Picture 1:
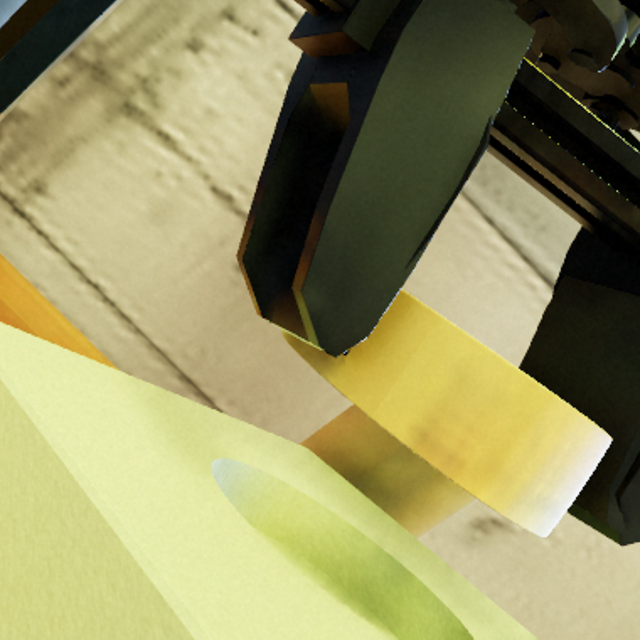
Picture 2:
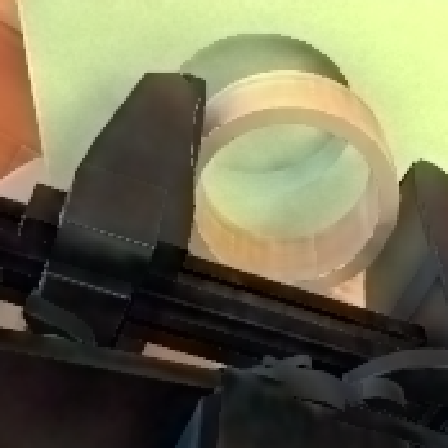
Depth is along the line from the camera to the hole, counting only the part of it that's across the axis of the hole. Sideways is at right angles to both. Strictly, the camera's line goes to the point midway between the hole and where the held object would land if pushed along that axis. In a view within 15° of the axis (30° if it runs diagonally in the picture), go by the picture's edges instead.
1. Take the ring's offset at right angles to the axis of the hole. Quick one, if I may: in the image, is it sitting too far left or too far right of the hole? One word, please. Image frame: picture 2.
right

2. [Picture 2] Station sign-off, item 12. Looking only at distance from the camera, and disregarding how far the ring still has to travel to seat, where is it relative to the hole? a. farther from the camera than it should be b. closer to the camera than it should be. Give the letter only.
b

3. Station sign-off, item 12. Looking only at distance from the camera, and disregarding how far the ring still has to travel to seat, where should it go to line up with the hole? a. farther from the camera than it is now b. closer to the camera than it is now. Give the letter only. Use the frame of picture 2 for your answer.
a

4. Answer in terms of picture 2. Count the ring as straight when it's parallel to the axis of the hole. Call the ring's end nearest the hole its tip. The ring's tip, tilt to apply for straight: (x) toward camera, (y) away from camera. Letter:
x

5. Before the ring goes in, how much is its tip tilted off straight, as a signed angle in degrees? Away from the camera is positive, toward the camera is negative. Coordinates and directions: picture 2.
+6°

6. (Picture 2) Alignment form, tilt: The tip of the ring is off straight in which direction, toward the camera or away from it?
The tip is off straight by 6° away from the camera.
